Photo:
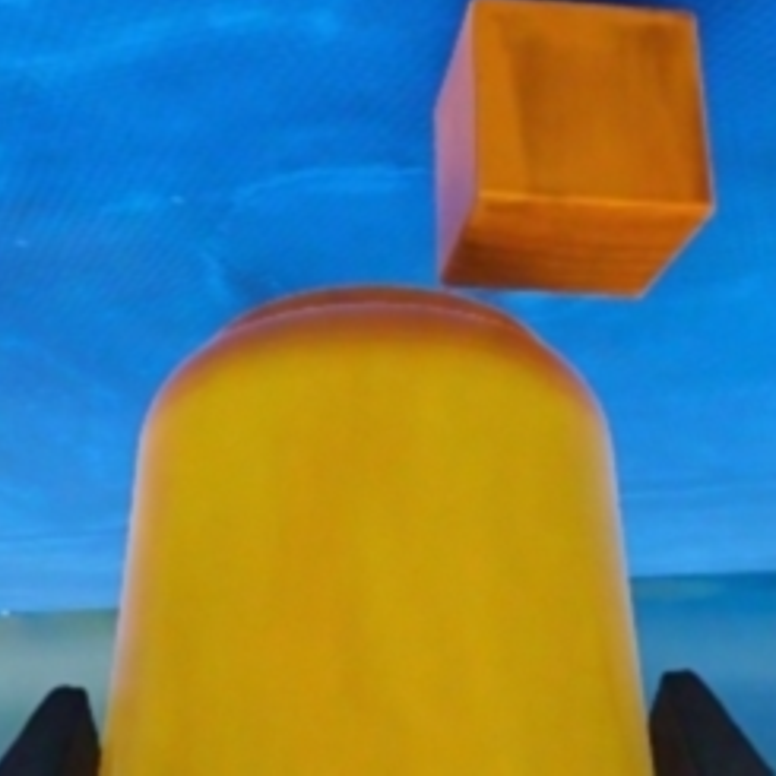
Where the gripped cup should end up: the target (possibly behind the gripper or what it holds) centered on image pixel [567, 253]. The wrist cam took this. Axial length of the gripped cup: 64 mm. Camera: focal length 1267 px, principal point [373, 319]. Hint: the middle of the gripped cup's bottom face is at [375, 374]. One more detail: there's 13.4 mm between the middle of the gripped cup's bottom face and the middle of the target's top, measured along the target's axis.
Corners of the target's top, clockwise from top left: [476, 196], [721, 211], [642, 301], [434, 290]
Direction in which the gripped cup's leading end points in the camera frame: [0.00, -0.86, 0.51]
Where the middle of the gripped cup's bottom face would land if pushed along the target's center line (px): [375, 262]
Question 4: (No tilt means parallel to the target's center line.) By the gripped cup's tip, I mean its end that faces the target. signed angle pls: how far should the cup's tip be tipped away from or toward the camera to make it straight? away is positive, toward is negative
-9°
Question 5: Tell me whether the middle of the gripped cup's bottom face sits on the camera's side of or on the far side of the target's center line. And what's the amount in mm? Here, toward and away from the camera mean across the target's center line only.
Far side, 0.9 mm
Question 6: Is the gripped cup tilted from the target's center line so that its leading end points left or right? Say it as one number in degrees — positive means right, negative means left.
-1
